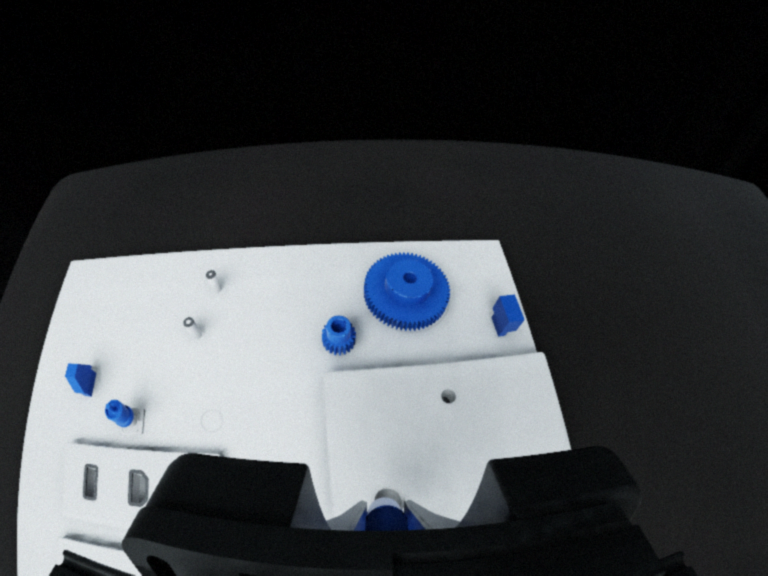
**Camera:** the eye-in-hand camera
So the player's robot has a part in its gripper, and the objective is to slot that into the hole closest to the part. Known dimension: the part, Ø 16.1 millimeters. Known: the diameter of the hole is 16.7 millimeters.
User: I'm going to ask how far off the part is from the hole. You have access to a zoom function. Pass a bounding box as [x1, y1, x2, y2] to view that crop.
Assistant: [320, 476, 420, 576]
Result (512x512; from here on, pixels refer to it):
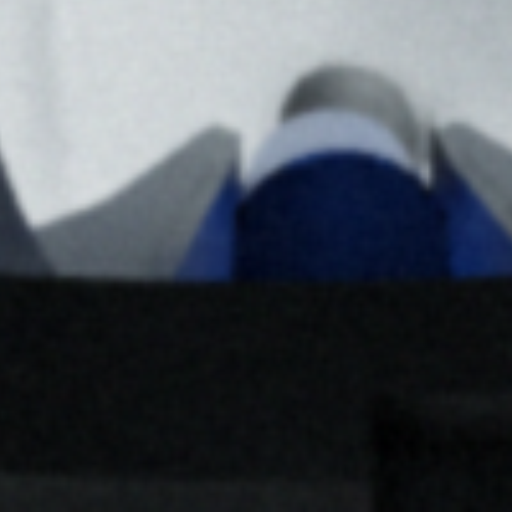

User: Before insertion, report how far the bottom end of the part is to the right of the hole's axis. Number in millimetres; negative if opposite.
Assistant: -5.3

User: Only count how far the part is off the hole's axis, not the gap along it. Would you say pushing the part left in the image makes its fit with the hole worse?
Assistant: Yes

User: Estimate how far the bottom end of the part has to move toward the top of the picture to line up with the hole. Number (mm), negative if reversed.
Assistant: 7.3

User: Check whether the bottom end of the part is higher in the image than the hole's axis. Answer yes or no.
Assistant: no

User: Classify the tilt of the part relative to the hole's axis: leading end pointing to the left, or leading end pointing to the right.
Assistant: right

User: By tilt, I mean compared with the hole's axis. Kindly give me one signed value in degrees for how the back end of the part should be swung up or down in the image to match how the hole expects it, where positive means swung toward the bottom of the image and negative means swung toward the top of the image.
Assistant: -6.8°

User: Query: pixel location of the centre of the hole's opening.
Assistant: [357, 129]

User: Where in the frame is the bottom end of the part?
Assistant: [330, 190]

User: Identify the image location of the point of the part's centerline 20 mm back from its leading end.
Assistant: [334, 213]

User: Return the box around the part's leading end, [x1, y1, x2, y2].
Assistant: [244, 109, 416, 270]

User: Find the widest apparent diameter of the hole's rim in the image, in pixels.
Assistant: 157

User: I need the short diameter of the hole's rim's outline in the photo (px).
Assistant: 149

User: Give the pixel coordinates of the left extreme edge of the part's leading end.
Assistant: [244, 189]

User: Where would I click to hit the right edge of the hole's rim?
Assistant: [436, 128]

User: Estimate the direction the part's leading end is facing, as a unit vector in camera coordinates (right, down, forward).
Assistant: [-0.01, 0.46, 0.89]

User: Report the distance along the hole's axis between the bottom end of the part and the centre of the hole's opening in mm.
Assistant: Can't tell exactly from nearly end-on: roughly 11 to 34 mm. A look from the side would help.

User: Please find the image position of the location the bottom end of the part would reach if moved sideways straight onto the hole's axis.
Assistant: [386, 117]

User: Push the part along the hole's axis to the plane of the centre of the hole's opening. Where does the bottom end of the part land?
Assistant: [308, 194]

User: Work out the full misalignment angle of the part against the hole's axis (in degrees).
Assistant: 8.2
